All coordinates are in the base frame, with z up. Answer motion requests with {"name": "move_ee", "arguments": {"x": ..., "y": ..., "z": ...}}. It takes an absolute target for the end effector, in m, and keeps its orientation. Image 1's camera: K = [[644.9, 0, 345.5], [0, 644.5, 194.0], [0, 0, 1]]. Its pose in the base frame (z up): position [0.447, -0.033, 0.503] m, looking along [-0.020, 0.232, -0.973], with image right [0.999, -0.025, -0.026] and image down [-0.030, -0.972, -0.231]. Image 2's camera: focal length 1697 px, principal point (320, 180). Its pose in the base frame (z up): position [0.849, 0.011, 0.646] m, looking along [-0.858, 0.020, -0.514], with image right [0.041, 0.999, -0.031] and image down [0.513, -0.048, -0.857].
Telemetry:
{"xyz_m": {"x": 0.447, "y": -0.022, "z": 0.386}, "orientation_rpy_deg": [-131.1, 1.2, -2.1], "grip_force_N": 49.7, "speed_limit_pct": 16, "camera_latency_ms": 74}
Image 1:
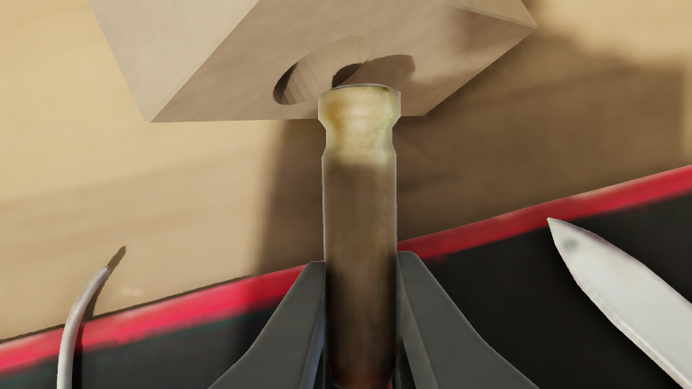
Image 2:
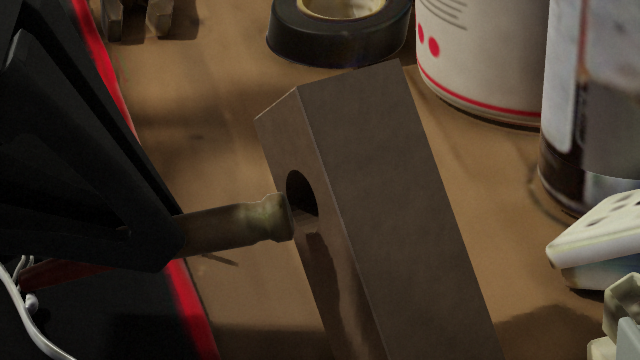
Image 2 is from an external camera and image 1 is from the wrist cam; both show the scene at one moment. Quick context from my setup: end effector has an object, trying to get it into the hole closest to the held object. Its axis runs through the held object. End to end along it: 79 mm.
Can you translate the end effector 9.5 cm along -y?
{"name": "move_ee", "arguments": {"x": 0.447, "y": -0.117, "z": 0.386}}
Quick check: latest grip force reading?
49.7 N
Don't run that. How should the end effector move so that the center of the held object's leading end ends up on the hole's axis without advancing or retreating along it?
{"name": "move_ee", "arguments": {"x": 0.443, "y": -0.024, "z": 0.386}}
